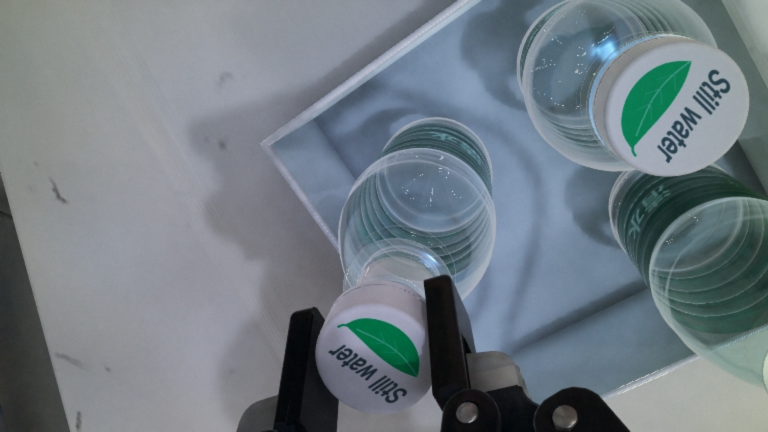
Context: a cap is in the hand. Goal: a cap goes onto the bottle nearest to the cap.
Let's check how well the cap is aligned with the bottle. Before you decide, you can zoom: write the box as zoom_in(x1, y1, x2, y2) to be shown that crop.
zoom_in(310, 230, 490, 410)
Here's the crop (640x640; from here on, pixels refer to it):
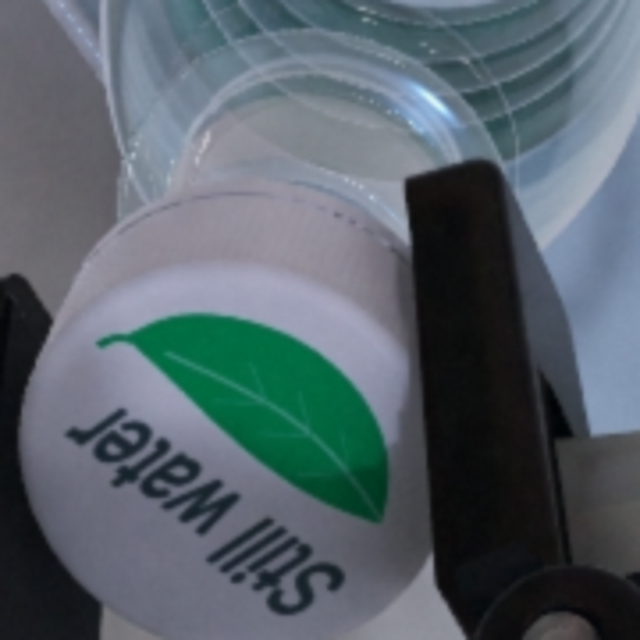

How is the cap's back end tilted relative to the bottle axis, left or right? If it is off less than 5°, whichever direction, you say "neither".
neither

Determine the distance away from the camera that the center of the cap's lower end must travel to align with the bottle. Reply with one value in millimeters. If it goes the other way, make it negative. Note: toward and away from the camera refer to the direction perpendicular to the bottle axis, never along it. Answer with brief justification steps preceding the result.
Leading end at [260, 372], bottle at [285, 305]
Gap along the axis ≈ 4.4 mm
Pushed straight on, it lands at [268, 345]
Its miss has a component of 42.9 px away from the camera
Scale that way ≈ 10.95 px/mm
Offset = 42.9 / 10.95 = 3.9 mm
Answer: -3.9

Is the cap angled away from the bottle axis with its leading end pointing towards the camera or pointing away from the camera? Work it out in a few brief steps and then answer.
Leading end at [260, 372]
10 mm back along its center line: [241, 433]
If it were straight, that would be at [238, 439]
The difference has a component of 6.7 px towards the camera
At about 11.6 px/mm, that's 6.7 / 11.6 = 0.6 mm
Its back end leans asin(0.6 / 10) = 3° that way, so its leading end points away from the camera
Answer: Away

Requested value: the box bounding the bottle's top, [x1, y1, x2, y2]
[129, 159, 445, 445]

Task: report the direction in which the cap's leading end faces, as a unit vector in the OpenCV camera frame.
[0.14, -0.26, 0.96]

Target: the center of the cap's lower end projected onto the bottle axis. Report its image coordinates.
[277, 332]
